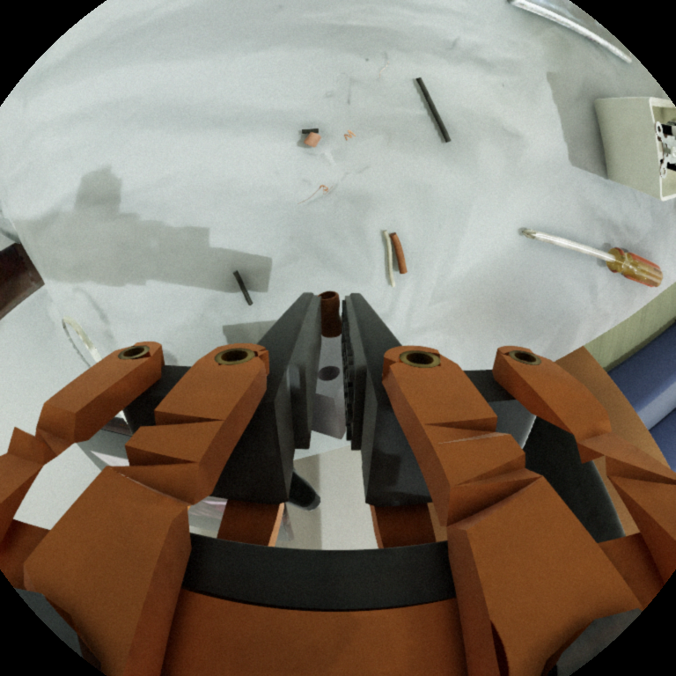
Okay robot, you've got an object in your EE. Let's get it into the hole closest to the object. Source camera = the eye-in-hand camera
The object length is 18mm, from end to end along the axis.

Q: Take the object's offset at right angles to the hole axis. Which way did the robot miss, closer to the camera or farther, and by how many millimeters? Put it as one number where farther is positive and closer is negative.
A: -4 mm
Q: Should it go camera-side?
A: No.
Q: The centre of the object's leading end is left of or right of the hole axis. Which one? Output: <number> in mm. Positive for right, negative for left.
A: 4
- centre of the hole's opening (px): (328, 373)
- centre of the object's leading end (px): (332, 333)
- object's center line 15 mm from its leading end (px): (328, 301)
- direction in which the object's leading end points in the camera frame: [0.09, 0.81, 0.58]
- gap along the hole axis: 25 mm
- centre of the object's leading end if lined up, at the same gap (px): (321, 329)
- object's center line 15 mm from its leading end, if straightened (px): (327, 300)
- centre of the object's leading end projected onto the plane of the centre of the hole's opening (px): (339, 378)
